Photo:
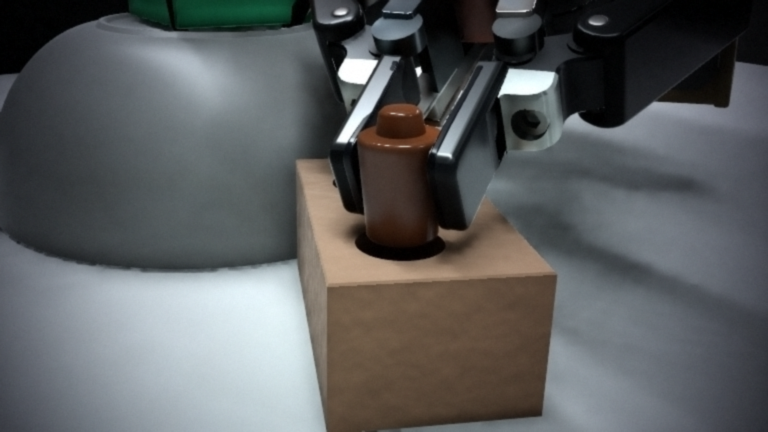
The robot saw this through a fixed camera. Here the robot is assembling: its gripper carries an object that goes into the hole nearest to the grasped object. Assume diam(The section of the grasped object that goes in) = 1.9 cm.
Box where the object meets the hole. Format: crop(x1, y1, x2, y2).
crop(250, 100, 470, 320)
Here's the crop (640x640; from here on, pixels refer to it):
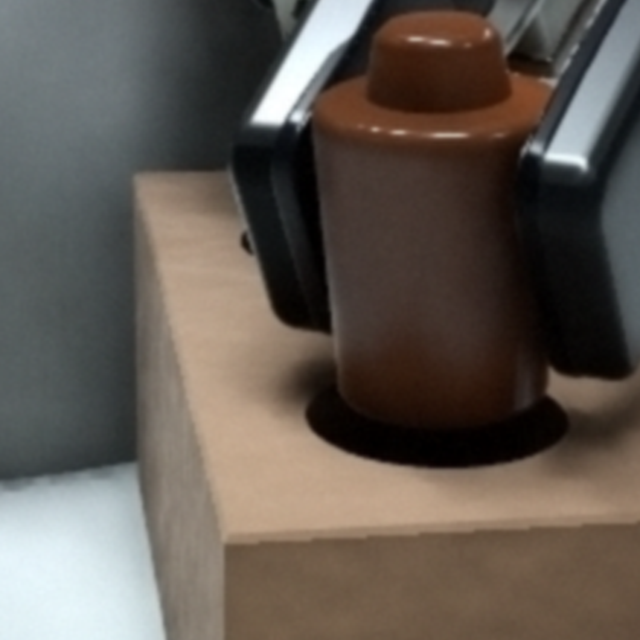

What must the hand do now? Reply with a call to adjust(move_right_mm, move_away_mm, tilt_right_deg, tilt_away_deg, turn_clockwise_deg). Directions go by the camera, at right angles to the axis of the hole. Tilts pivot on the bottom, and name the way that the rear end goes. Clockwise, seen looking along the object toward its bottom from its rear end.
adjust(-0.4, -1.9, 3, 2, 0)

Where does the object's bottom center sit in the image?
(443,387)

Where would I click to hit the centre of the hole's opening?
(437,416)

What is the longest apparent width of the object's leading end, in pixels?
211

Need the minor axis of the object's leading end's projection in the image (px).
84

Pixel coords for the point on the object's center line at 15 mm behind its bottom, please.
(440,210)

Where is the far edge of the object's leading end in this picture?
(444,347)

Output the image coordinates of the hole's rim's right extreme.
(568,420)

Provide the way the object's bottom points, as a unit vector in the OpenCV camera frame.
[0.03, 0.93, 0.37]

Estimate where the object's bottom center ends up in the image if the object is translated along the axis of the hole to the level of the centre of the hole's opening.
(442,407)

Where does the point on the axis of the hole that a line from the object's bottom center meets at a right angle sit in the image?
(437,395)

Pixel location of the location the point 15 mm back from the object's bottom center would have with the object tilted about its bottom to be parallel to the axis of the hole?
(449,208)
